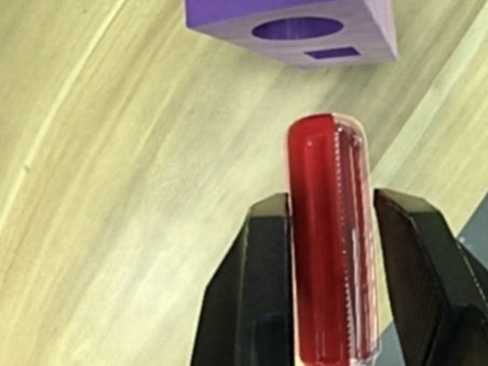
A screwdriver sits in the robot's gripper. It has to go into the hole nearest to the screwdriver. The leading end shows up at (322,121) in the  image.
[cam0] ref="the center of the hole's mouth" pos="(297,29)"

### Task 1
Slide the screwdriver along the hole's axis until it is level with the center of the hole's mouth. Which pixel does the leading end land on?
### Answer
(315,32)
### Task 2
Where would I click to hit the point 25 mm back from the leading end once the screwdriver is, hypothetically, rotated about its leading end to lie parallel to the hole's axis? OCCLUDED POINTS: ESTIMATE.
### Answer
(328,211)
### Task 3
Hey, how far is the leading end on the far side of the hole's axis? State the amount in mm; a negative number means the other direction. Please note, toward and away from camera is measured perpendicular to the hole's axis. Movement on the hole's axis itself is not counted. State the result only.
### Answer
4.7
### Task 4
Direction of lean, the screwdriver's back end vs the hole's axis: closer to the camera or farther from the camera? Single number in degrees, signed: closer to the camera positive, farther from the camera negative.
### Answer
17.1
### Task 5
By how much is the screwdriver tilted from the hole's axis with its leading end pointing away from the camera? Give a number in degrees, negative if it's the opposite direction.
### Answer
17.1
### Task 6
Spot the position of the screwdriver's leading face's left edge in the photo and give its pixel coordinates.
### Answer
(288,123)
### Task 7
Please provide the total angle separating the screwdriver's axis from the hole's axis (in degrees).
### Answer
17.1
